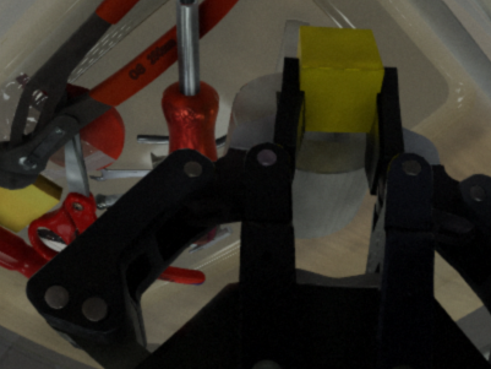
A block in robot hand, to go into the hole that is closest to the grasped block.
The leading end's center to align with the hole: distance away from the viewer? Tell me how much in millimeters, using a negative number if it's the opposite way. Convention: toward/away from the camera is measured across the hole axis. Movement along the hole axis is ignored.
9

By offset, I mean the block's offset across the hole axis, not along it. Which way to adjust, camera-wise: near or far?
Far.

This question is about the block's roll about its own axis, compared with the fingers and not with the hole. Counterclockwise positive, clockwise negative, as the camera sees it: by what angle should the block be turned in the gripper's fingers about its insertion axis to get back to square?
-5°

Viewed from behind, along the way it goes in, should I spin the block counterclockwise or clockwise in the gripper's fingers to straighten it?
clockwise

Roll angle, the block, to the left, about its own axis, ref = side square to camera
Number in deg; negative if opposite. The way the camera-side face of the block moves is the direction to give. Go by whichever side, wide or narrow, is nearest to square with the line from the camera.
-10

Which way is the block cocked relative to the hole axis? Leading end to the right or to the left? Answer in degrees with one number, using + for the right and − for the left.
7

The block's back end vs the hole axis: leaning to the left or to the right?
left

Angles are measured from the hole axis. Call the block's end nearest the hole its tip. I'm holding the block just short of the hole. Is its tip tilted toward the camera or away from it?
Away from the camera.

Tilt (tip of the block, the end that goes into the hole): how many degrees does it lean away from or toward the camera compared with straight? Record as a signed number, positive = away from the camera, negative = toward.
2°
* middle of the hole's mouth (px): (311, 116)
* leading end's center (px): (330, 108)
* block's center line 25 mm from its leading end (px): (340, 47)
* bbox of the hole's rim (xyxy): [275, 91, 350, 143]
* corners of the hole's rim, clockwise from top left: (275, 91), (340, 99), (350, 143), (278, 136)
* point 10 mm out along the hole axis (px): (317, 95)
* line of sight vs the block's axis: 52°
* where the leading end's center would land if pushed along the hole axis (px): (322, 135)
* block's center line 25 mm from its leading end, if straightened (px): (349, 47)
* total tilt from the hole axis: 7°
